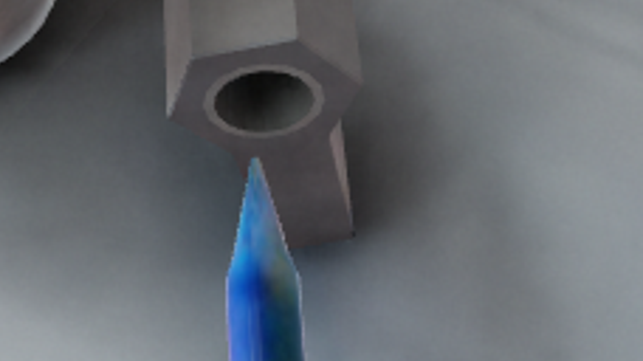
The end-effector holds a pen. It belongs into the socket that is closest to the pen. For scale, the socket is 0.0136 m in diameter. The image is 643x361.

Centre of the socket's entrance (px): (264, 102)
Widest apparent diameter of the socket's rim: 101 px
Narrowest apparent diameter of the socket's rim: 61 px
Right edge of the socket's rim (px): (314, 99)
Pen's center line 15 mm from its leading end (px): (261, 257)
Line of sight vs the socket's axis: 54°
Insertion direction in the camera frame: [-0.08, -0.90, 0.42]
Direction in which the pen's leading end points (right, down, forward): [-0.08, -0.91, 0.41]
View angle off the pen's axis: 57°
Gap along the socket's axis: 7 mm
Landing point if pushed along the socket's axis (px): (252, 114)

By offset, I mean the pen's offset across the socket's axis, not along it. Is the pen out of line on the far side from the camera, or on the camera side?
On the far side from the camera, 2 mm.

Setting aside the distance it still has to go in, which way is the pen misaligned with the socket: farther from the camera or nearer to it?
Farther

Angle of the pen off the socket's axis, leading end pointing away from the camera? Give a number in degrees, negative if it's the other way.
0

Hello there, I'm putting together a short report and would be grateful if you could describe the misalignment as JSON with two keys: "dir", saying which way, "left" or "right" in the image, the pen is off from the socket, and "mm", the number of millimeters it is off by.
{"dir": "left", "mm": 2}

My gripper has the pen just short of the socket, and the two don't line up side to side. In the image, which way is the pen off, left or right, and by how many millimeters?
Left, 2 mm

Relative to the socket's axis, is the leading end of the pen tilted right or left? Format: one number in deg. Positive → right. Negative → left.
0
